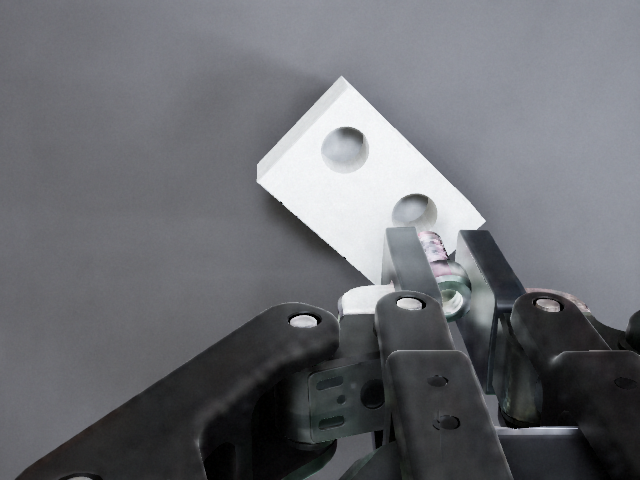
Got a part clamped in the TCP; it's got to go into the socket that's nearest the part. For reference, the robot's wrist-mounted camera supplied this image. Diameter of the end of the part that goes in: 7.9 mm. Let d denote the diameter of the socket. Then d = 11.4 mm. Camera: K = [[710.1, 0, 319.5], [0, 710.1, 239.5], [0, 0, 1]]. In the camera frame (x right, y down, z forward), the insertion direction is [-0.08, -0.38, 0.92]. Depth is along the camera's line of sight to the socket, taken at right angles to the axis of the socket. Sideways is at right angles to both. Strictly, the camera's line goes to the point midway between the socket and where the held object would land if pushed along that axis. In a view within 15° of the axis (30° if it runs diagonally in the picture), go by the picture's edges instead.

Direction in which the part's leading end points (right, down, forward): [-0.06, -0.52, 0.85]

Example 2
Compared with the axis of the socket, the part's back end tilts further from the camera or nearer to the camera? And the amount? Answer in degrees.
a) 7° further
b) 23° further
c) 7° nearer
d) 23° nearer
a

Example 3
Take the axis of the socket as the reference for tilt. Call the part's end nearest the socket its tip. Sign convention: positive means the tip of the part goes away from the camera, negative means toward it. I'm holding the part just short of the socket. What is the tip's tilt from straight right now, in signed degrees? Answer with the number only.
-7
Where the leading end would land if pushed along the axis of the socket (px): (421, 236)

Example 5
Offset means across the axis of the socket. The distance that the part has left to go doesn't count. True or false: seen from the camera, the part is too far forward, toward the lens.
False
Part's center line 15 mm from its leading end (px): (438, 279)
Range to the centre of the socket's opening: 17.7 cm

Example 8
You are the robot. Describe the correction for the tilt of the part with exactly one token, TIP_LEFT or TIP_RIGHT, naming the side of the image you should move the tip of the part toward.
TIP_LEFT
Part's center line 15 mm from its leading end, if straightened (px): (440, 270)
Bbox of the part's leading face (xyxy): [409, 230, 442, 258]
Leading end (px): (425, 244)
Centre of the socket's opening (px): (414, 215)
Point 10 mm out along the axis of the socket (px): (423, 230)
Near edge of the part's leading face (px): (418, 233)
